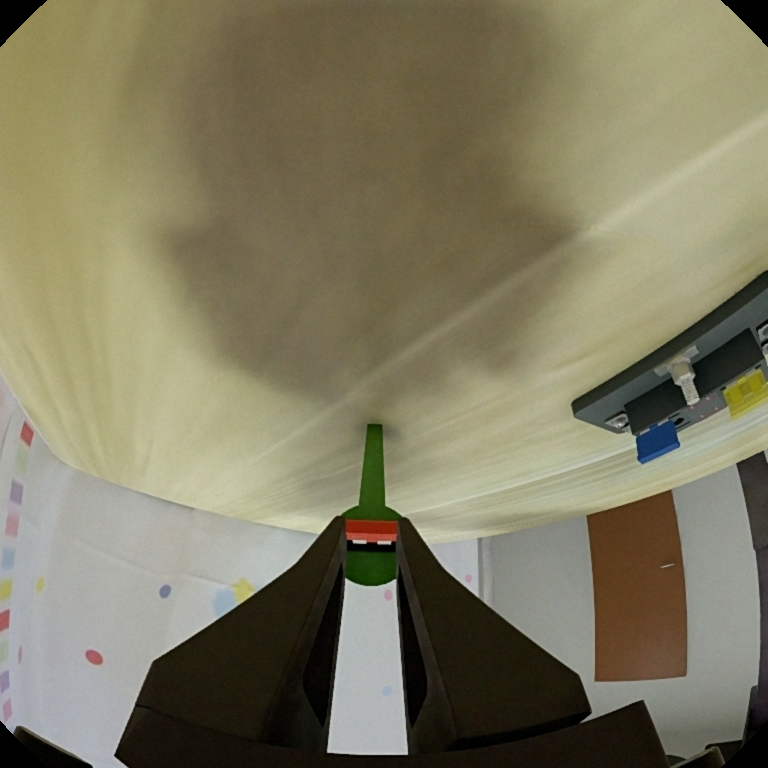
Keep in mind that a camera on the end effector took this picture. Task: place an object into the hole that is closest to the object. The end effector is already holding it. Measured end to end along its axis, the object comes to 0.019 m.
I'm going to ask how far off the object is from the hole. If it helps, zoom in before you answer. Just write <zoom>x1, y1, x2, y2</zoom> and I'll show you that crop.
<zoom>310, 480, 410, 580</zoom>
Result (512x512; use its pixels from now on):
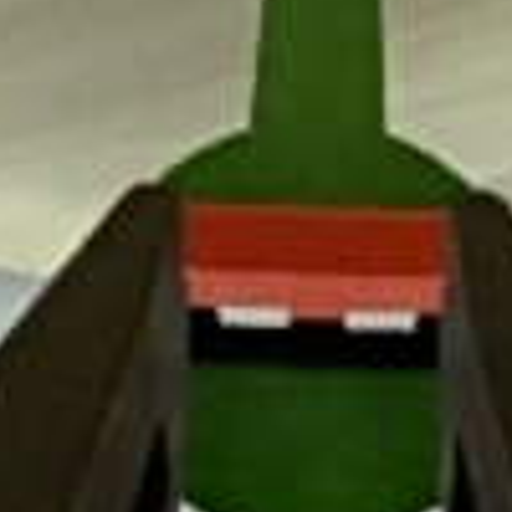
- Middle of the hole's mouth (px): [311, 329]
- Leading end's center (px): [317, 323]
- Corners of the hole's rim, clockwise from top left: [178, 285], [447, 294], [446, 370], [174, 360]
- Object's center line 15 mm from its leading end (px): [315, 261]
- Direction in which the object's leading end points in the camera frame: [-0.02, 0.66, 0.75]
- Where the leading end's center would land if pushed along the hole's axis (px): [317, 332]
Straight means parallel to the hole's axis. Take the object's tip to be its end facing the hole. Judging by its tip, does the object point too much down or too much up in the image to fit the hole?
down
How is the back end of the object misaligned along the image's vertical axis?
Tilted up
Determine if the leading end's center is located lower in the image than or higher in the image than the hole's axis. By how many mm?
Lower, 0.2 mm
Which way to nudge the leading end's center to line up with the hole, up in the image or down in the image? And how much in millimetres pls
Up, 0.2 mm
